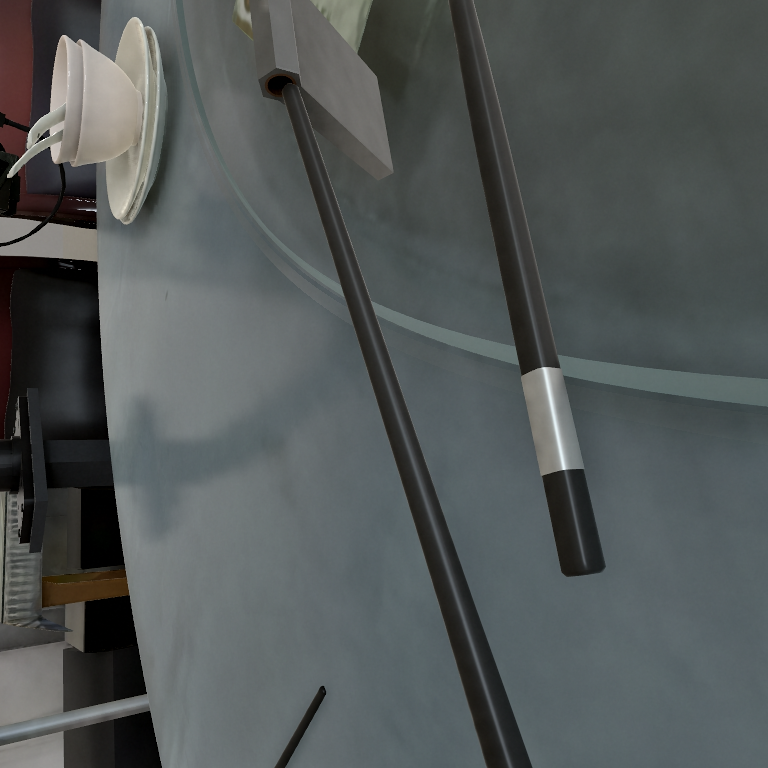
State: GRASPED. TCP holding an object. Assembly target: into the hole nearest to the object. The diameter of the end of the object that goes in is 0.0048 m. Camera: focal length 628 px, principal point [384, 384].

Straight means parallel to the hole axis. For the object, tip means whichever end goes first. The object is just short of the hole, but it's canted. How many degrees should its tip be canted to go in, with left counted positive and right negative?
-9°
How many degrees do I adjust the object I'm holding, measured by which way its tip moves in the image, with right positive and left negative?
9°
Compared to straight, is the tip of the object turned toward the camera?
No
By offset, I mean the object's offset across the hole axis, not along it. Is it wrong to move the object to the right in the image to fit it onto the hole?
Yes
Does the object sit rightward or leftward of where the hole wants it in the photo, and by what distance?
Rightward, 2 mm
